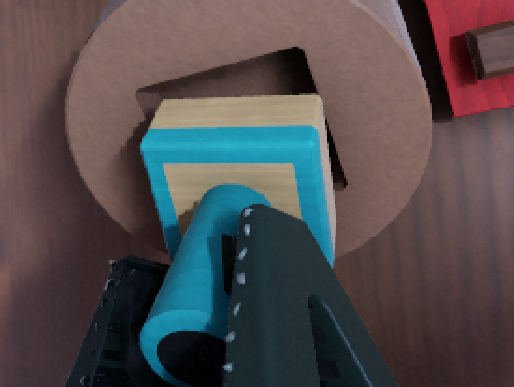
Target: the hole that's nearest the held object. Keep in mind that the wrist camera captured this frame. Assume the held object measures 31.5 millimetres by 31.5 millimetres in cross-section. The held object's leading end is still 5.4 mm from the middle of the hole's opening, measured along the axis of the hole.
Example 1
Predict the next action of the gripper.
Tilt the held object's back end 6° right and 4° toward the camera, pivoting on its leading end. Twist it 10° counterclockwise, as seen from its back end. Move the held object 1.9 mm left. Then guide it straight in.

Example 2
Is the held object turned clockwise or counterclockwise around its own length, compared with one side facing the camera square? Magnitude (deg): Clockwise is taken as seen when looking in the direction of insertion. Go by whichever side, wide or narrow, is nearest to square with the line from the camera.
20° counterclockwise

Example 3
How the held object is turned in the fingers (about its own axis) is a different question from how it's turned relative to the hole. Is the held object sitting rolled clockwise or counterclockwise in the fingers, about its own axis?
clockwise

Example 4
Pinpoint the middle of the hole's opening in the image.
(242, 140)

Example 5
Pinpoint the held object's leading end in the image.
(250, 159)

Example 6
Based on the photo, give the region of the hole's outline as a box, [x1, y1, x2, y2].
[132, 44, 349, 221]

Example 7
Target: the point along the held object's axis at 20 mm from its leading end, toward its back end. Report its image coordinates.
(232, 230)

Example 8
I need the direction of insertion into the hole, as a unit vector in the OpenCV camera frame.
[0.12, -0.48, 0.87]

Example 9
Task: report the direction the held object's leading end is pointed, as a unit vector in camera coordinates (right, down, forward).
[0.24, -0.52, 0.82]

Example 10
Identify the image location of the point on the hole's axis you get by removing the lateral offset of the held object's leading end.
(241, 155)

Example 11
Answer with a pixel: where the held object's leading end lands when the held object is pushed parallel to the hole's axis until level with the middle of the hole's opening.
(251, 144)

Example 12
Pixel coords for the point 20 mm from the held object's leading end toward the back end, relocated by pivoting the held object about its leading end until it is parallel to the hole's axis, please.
(245, 226)
